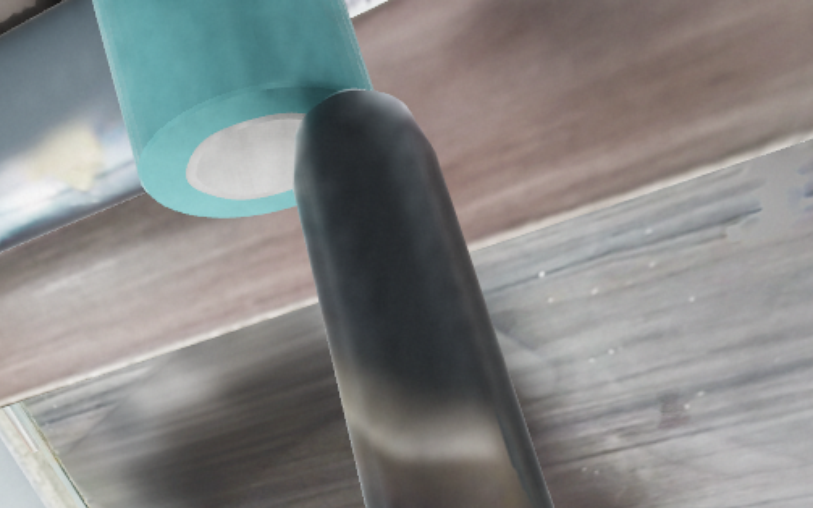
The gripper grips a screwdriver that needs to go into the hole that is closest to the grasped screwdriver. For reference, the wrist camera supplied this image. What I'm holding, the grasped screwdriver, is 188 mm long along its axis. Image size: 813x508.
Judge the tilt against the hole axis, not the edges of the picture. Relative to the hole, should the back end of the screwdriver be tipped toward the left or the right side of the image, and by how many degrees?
Toward the right side, 2 degrees
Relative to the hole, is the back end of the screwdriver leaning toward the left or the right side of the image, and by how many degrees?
Toward the left side, 2 degrees
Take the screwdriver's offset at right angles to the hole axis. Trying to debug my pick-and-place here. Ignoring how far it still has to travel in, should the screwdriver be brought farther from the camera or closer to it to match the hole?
Farther
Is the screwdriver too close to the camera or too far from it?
Too close
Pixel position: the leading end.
(347, 111)
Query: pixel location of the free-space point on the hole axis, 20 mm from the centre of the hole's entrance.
(303, 282)
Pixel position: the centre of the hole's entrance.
(266, 159)
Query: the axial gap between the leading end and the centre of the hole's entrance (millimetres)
2.6 mm
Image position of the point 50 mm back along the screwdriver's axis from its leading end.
(440, 438)
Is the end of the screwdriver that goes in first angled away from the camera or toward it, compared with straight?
away
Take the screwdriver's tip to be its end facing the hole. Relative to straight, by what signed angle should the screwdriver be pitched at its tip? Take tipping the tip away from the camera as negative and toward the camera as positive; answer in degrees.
+15°
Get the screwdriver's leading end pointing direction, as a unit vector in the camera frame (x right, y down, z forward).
[-0.26, -0.86, 0.44]
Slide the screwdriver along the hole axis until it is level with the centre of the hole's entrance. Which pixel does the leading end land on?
(342, 94)
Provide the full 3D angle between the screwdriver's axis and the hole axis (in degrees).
15 degrees
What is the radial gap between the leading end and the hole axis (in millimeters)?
17.4 mm
